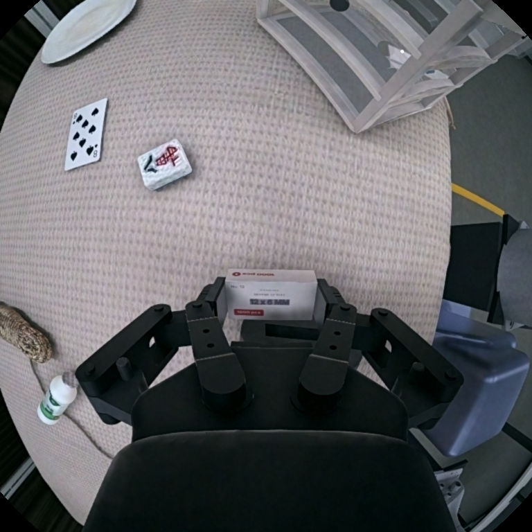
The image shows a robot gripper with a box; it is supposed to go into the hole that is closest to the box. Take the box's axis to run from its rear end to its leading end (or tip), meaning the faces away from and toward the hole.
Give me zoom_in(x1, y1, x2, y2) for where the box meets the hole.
zoom_in(100, 160, 350, 410)
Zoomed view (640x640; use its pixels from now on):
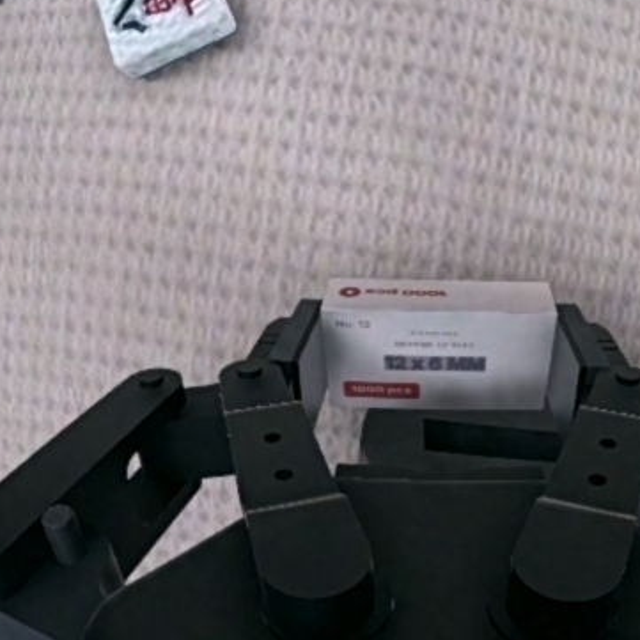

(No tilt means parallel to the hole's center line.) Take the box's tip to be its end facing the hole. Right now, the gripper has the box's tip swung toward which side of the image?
Right

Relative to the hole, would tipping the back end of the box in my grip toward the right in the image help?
Yes

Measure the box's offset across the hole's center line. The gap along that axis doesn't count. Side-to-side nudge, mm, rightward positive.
26.3 mm

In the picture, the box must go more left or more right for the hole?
More right

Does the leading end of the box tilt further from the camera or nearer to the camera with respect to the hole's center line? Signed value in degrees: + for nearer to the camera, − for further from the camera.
-12

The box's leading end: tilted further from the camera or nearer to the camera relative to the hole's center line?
Further

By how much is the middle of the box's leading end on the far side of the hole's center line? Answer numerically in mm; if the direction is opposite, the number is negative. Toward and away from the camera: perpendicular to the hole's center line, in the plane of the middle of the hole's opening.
-5.5

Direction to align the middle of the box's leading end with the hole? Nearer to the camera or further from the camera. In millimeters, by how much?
Further, 5.5 mm

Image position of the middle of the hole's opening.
(523, 443)

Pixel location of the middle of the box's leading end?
(436, 391)

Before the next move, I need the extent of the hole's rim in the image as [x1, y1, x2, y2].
[423, 418, 622, 466]

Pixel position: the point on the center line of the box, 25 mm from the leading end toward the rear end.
(438, 312)

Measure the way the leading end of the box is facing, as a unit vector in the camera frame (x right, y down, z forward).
[-0.01, 0.88, 0.47]

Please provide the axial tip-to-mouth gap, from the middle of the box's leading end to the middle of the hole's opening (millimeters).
13.4 mm

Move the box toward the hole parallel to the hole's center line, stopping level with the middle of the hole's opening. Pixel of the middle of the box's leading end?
(428, 433)
